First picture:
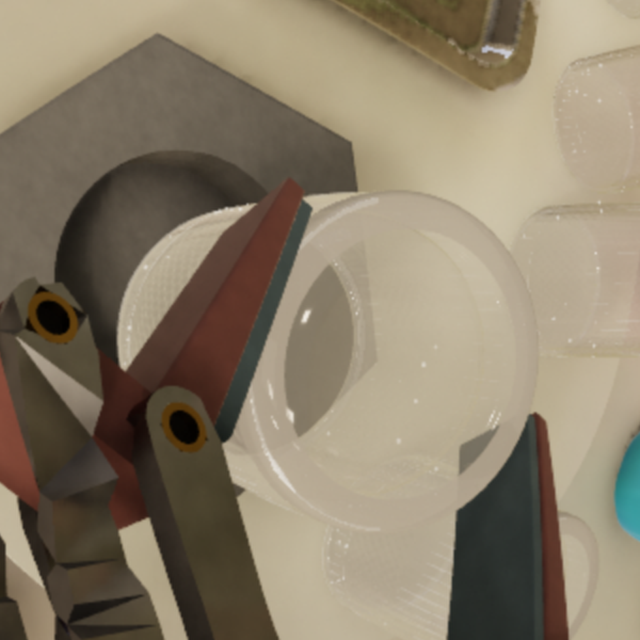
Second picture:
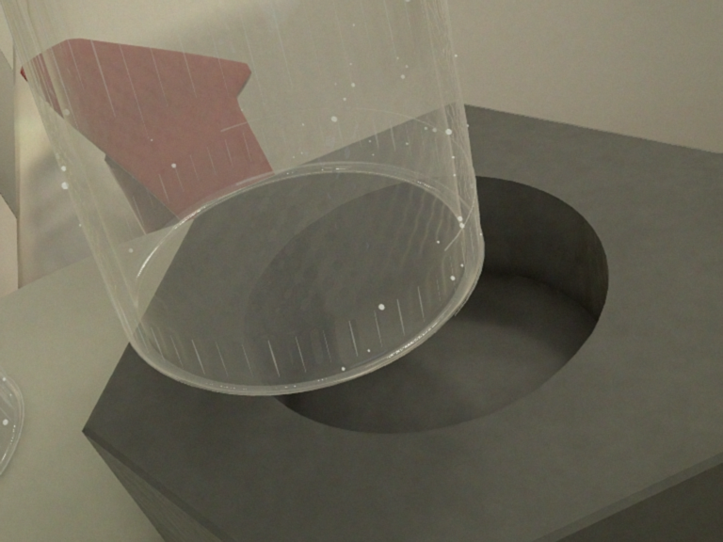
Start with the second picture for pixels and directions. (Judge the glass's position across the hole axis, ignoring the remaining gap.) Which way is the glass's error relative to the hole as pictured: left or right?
Left
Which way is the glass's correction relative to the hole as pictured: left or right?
Right
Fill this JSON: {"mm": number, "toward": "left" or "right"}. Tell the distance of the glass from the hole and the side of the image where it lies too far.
{"mm": 23.0, "toward": "left"}
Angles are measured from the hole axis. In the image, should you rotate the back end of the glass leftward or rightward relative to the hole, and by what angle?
Leftward, 6°
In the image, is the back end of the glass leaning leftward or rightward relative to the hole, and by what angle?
Rightward, 6°
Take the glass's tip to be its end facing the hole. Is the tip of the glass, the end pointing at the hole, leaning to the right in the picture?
No
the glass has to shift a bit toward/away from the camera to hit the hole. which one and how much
toward, 7.5 mm
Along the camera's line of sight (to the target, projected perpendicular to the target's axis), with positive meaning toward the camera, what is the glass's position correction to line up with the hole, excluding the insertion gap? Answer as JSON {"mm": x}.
{"mm": 7.5}
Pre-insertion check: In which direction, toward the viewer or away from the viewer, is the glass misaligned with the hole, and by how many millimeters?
Away from the viewer, 7.5 mm
